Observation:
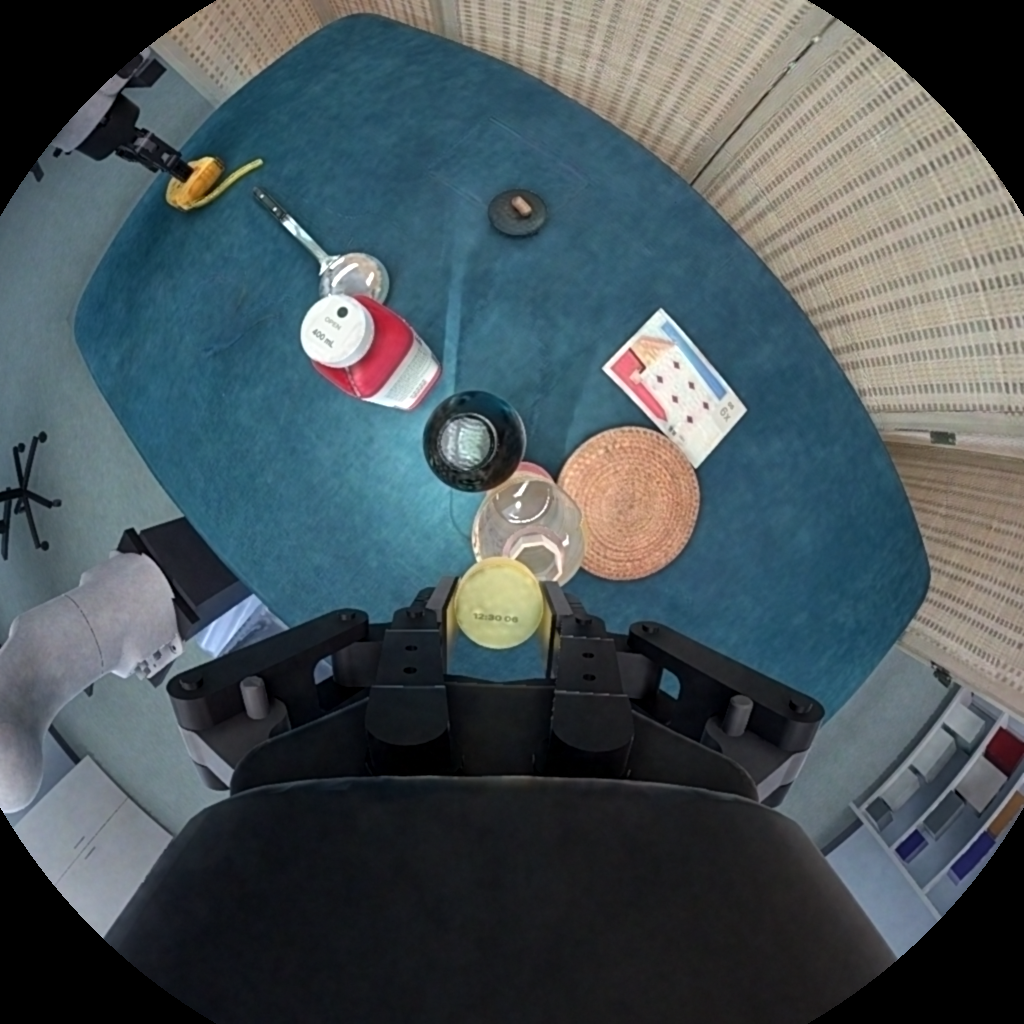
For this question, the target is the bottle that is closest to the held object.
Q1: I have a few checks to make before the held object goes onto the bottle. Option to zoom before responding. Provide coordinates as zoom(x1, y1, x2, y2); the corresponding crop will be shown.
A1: zoom(370, 460, 580, 670)
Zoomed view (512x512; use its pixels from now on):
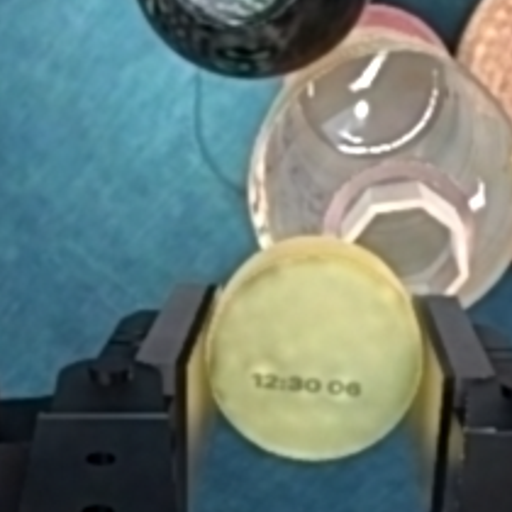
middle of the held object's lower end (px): (314, 331)
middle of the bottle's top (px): (404, 261)
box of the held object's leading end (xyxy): [216, 235, 412, 424]
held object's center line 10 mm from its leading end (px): (314, 348)
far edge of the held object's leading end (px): (323, 423)
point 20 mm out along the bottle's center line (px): (412, 298)
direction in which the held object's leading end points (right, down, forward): [-0.03, -0.04, 1.00]
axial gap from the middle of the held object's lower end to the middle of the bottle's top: 36 mm
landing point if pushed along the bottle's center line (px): (318, 257)
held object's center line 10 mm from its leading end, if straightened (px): (313, 358)
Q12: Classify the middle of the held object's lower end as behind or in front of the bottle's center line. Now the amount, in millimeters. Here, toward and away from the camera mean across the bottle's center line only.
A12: 2 mm in front
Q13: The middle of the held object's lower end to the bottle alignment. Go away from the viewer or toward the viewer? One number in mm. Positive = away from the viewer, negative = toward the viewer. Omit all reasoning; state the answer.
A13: 2
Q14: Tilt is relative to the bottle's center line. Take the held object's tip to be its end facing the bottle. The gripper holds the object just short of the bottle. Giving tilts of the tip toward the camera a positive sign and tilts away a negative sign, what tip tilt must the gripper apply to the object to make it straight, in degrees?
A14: +9°
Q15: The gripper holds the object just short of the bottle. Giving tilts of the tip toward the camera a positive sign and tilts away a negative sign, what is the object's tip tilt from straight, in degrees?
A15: -9°
